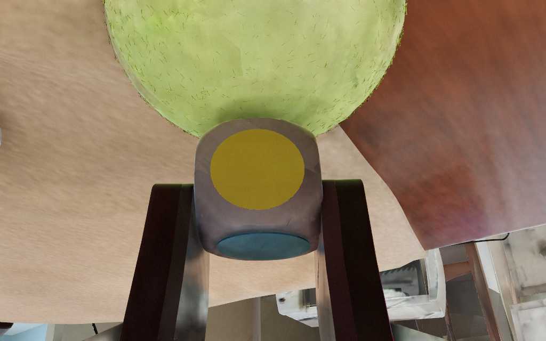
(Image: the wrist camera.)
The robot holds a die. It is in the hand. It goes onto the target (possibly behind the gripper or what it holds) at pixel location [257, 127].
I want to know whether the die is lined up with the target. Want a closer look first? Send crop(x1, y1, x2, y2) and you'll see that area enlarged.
crop(150, 10, 430, 290)
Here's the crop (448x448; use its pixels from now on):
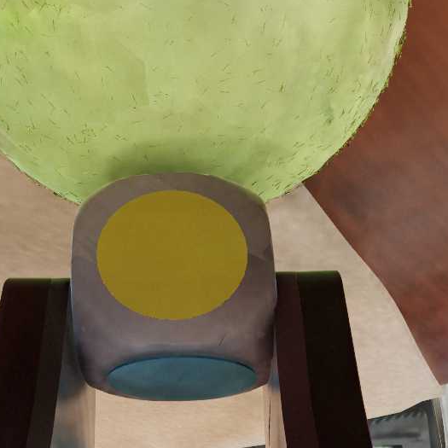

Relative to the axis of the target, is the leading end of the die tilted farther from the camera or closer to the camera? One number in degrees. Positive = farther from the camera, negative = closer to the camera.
-1

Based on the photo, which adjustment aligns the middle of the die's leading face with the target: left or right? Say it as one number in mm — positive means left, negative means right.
0.2

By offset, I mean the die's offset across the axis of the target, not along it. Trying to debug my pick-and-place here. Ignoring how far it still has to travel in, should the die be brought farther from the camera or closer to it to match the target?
Farther

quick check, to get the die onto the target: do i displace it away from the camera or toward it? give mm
away from the camera, 3.7 mm

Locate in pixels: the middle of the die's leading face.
(173, 214)

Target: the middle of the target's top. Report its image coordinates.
(171, 187)

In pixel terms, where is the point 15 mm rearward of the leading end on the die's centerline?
(175, 338)

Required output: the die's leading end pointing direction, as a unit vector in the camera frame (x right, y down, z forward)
[-0.03, -0.89, 0.45]

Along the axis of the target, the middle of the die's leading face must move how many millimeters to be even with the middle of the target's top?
5.9 mm

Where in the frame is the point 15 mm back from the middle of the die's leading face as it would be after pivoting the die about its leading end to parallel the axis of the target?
(175, 338)

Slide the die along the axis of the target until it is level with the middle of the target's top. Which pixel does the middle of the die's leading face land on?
(172, 170)
